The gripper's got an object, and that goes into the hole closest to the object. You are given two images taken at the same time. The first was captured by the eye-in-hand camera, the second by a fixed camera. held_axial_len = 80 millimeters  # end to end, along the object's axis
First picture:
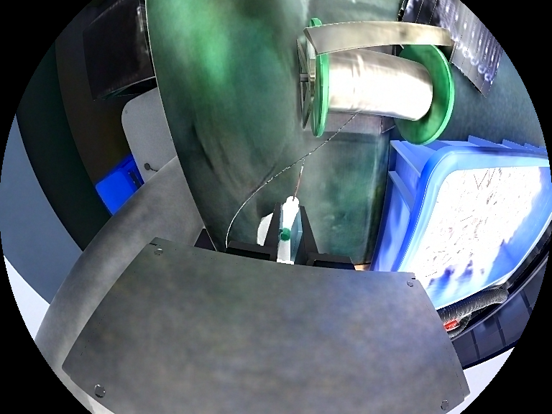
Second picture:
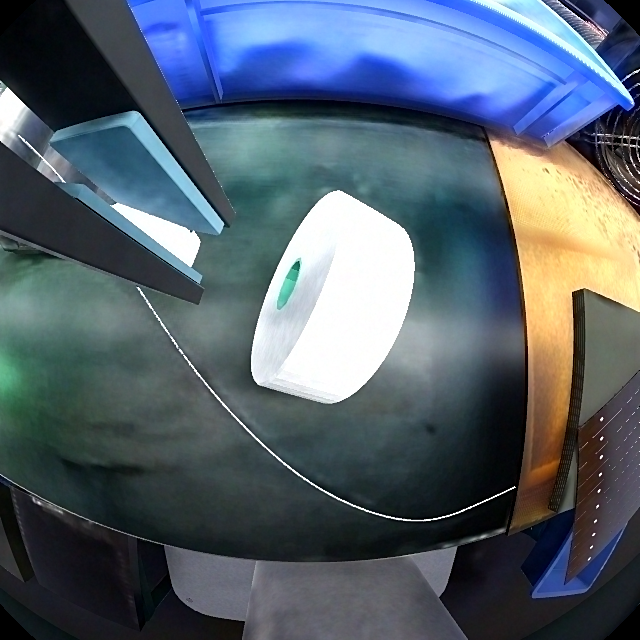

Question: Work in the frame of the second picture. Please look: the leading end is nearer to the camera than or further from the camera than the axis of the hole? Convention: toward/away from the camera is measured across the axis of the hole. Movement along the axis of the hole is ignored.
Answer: nearer
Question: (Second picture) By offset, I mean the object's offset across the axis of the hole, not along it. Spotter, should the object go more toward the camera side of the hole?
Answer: No
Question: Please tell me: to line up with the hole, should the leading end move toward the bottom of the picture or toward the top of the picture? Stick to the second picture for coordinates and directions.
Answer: up
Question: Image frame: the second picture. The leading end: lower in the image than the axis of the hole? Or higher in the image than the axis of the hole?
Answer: lower
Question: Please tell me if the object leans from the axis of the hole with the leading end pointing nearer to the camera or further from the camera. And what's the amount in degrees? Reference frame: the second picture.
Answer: nearer, 1 deg
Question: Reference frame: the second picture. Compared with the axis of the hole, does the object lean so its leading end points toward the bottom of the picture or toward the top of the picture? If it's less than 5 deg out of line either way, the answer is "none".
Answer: none
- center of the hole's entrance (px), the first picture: (285, 234)
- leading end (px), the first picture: (286, 222)
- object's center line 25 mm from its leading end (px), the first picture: (290, 208)
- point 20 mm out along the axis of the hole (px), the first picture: (288, 225)
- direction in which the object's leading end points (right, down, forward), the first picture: [-0.10, 0.55, 0.83]
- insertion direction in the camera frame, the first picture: [-0.11, 0.54, 0.84]
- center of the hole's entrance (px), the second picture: (288, 283)
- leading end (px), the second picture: (194, 255)
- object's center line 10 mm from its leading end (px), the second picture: (160, 242)
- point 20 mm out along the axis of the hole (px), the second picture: (222, 256)
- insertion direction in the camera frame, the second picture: [0.87, 0.34, 0.36]
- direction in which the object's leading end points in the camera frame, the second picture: [0.88, 0.33, 0.35]
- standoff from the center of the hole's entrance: 26.9 mm
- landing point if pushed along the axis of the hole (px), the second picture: (286, 292)
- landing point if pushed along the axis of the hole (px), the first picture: (282, 234)
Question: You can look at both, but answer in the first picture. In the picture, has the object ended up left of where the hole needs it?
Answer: Yes
